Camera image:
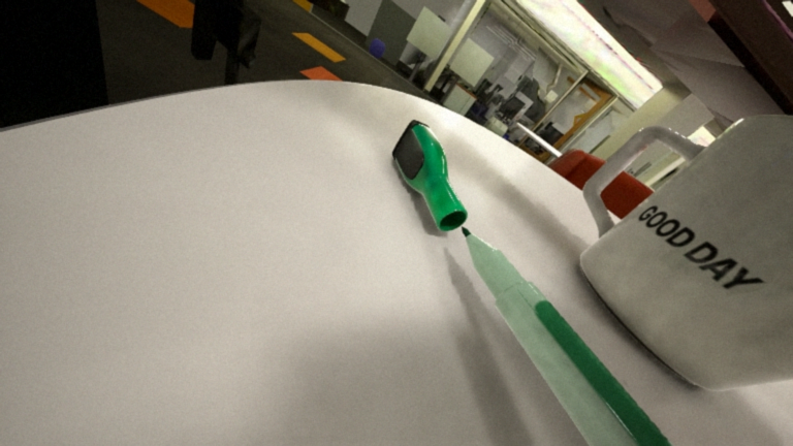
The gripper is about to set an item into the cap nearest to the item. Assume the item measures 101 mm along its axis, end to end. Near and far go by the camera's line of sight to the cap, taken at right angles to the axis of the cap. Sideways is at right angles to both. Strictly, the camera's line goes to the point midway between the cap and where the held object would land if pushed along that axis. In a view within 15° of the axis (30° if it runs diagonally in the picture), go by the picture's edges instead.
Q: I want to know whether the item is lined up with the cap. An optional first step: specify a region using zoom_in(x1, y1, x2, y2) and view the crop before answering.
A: zoom_in(380, 180, 540, 340)
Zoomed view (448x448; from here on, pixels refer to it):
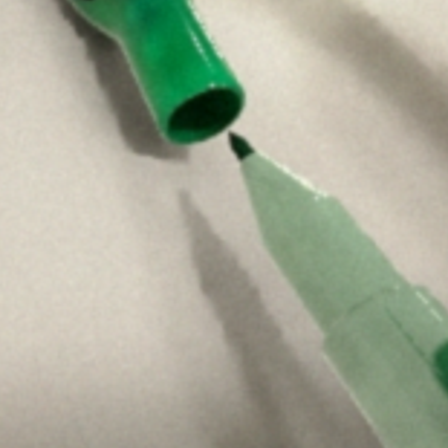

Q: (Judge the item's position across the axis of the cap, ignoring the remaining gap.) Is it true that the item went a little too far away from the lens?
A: No

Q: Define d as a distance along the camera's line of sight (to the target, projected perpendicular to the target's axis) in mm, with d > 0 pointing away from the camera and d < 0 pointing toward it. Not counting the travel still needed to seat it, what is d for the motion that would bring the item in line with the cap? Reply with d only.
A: 1.1

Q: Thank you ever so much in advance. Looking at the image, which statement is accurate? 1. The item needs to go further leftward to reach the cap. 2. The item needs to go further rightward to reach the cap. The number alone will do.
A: 1

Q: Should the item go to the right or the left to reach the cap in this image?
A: The left

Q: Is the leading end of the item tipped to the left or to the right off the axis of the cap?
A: Left

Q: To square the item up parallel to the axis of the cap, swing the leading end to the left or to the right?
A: Right

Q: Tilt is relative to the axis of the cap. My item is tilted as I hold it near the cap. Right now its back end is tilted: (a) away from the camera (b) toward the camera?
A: b

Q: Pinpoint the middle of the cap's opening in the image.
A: (203, 116)

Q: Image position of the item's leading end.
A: (227, 130)

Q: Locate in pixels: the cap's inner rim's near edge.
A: (192, 96)

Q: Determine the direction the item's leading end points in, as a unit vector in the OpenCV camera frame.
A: [-0.32, -0.64, 0.70]

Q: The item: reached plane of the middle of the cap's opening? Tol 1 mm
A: No

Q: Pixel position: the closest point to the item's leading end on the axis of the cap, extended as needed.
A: (217, 141)

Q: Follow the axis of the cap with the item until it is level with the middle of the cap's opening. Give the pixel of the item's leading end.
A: (213, 105)

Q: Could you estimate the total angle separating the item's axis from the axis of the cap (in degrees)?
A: 8
